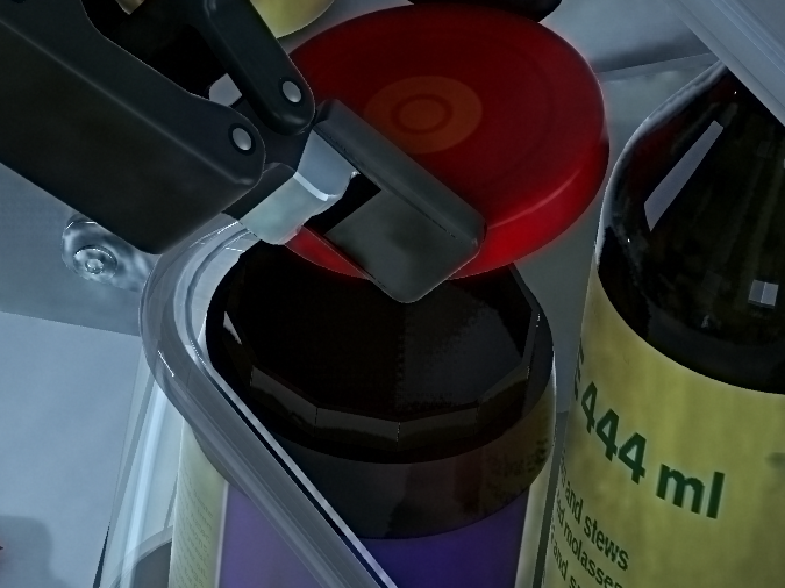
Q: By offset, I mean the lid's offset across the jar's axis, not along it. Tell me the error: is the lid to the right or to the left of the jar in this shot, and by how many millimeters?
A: To the right, 3.9 millimeters

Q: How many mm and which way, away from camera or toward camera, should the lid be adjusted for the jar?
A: 2.6 mm away from the camera.

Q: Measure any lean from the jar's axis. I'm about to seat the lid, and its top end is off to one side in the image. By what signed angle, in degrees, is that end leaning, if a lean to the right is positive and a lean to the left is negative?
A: -12°
